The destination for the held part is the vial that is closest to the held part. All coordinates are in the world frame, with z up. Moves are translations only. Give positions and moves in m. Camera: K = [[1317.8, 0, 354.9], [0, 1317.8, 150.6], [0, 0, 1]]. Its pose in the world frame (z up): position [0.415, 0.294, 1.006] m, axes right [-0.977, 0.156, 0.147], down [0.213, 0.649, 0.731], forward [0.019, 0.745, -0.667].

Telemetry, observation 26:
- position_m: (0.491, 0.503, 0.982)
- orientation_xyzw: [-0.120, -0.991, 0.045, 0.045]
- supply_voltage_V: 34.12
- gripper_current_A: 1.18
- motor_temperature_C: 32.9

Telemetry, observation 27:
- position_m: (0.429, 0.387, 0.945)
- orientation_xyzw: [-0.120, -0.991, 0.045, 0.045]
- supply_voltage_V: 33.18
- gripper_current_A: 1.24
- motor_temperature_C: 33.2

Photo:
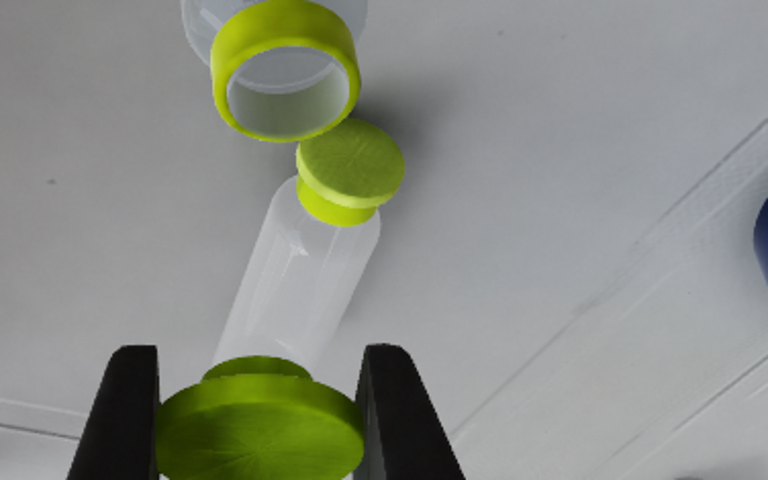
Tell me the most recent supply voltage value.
33.18 V

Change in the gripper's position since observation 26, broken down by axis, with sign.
(-0.062, -0.116, -0.037)

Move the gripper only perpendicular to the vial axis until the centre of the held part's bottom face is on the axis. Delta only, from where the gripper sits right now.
(-0.007, -0.004, 0.000)
